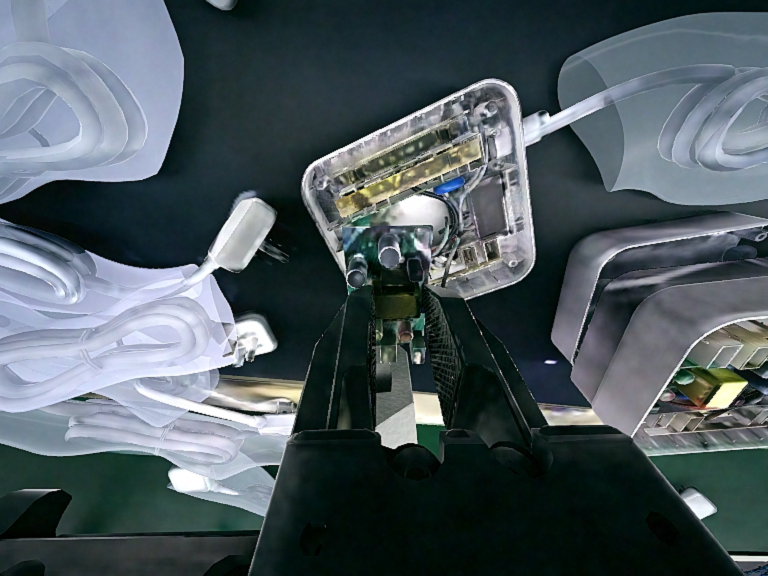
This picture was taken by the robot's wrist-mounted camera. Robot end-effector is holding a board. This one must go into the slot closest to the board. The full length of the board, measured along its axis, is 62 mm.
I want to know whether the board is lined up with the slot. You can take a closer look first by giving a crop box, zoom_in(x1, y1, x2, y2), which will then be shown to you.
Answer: zoom_in(290, 180, 570, 460)
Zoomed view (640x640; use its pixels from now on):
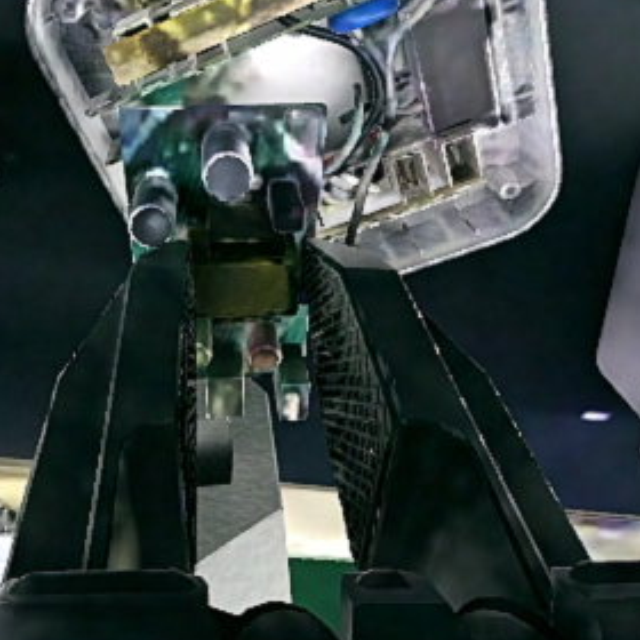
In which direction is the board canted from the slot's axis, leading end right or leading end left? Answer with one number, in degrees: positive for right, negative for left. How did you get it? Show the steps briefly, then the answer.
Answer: Leading end at (224, 398)
50 mm back along its center line: (225, 186)
If it were straight, that would be at (193, 186)
The difference has a component of 29.8 px right
At about 5.88 px/mm, that's 29.8 / 5.88 = 5.1 mm
Its rear end leans asin(5.1 / 50) = 6° that way, so its leading end points left
Answer: -6
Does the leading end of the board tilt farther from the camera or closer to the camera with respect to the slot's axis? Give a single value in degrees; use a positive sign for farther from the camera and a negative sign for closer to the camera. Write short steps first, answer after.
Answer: Leading end at (224, 398)
50 mm back along its center line: (225, 186)
If it were straight, that would be at (193, 186)
The difference has a component of 4.4 px closer to the camera
At about 2.59 px/mm, that's 4.4 / 2.59 = 1.7 mm
Its rear end leans asin(1.7 / 50) = 2° that way, so its leading end points farther from the camera
Answer: 2
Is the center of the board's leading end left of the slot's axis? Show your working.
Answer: Leading end at (224, 398), slot at (151, 456)
Gap along the axis ≈ 16.1 mm
Pushed straight in, it lands at (232, 448)
Its miss has a component of 81.0 px right
Scale that way ≈ 4.39 px/mm
Offset = 81.0 / 4.39 = 18.5 mm
Answer: No
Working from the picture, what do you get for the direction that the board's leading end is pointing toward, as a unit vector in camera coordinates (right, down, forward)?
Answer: [0.01, 0.85, 0.53]
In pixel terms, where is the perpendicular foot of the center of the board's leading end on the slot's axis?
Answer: (138, 406)
